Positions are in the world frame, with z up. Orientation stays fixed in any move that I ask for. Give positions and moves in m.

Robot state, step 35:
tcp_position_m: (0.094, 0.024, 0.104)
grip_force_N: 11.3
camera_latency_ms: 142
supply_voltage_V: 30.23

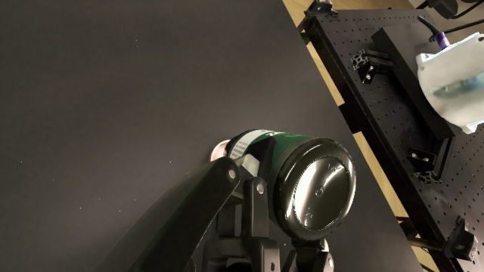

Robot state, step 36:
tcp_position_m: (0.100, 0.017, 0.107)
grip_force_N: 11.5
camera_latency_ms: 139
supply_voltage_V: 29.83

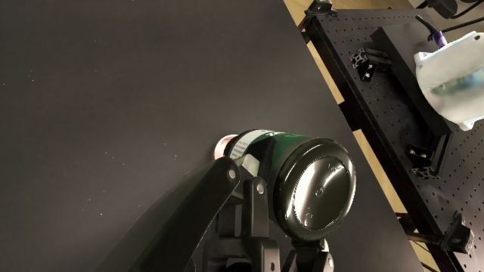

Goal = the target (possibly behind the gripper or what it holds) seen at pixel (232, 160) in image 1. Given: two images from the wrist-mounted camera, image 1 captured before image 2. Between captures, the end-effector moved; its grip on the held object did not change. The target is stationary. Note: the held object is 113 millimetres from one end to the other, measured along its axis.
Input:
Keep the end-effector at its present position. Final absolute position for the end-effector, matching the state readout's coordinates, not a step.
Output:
(0.100, 0.017, 0.107)

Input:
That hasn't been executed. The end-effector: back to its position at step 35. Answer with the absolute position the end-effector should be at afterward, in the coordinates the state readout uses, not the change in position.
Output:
(0.094, 0.024, 0.104)

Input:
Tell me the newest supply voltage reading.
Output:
29.83 V
